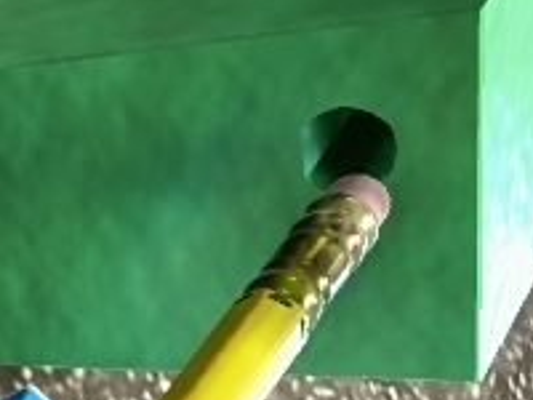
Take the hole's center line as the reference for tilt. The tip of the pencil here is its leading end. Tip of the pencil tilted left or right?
Right
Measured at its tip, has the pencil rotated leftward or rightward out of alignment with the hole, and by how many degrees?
Rightward, 2°
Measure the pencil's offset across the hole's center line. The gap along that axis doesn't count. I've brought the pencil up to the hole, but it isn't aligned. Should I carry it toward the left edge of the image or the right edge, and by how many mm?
The left edge, 3.8 mm
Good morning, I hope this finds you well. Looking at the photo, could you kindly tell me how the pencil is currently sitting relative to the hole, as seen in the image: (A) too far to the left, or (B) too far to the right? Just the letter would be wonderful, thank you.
B
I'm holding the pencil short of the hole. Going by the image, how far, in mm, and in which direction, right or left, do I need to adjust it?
3.8 mm, left
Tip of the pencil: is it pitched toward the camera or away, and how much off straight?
Toward, 6°
